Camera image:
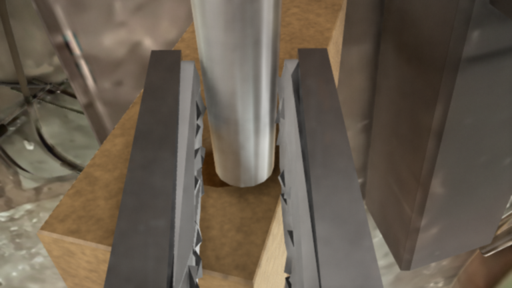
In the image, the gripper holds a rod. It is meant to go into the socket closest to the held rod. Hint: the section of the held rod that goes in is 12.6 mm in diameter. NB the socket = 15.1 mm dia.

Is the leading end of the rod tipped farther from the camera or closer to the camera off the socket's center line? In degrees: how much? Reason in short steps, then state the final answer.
If it were straight, the rod would be seen about 43° from end-on
It's seen about 43° from end-on
Its back end leans 43 - 43 = 0°
=> 0°

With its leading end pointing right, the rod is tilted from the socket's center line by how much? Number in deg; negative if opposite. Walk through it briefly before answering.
Leading end at (244, 170)
30 mm back along its center line: (237, 32)
If it were straight, that would be at (236, 32)
The difference has a component of 2.0 px right
At about 6.7 px/mm, that's 2.0 / 6.7 = 0.3 mm
Its back end leans asin(0.3 / 30) = 1° that way, so its leading end points left
=> -1

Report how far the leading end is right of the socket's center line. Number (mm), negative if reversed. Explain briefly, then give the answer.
Leading end at (244, 170), socket at (222, 159)
Gap along the axis ≈ 2.1 mm
Pushed straight in, it lands at (245, 177)
Its miss has a component of 21.0 px right
Scale that way ≈ 5.02 px/mm
Offset = 21.0 / 5.02 = 4.2 mm
=> 4.2

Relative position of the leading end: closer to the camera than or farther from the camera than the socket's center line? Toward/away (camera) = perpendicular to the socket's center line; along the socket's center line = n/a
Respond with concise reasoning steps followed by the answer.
Leading end at (244, 170), socket at (222, 159)
Gap along the axis ≈ 2.1 mm
Pushed straight in, it lands at (245, 177)
Its miss has a component of 20.7 px closer to the camera
Scale that way ≈ 3.63 px/mm
Offset = 20.7 / 3.63 = 5.7 mm
=> Closer

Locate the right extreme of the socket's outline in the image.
(260, 155)

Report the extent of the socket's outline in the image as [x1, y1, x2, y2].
[185, 133, 260, 187]
